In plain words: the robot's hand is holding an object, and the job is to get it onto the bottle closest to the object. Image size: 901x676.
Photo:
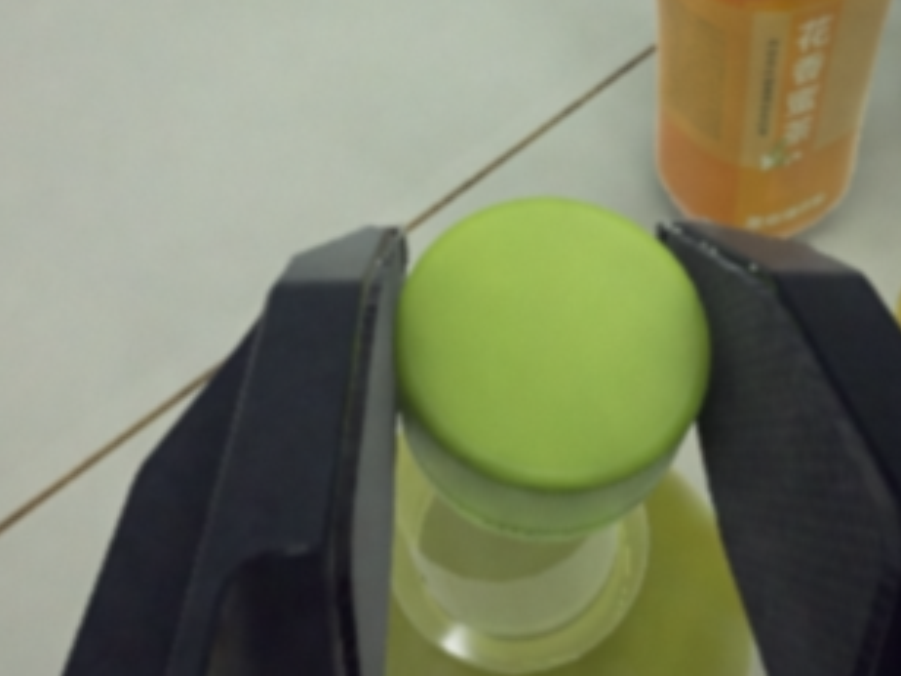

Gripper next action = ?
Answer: Swing the object's upper end 7° to the left and 11° away from the viewer, pivoting on its lower end. Move the object 5.7 mm to the left and 3.9 mm toward the viewer. Then slide it straight on.
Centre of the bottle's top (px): (498, 466)
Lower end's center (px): (538, 397)
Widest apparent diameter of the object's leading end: 282 px
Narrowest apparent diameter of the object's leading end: 265 px
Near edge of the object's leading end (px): (569, 541)
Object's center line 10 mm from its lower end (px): (544, 361)
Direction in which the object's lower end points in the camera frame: [0.02, 0.55, 0.84]
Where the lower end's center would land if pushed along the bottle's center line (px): (542, 422)
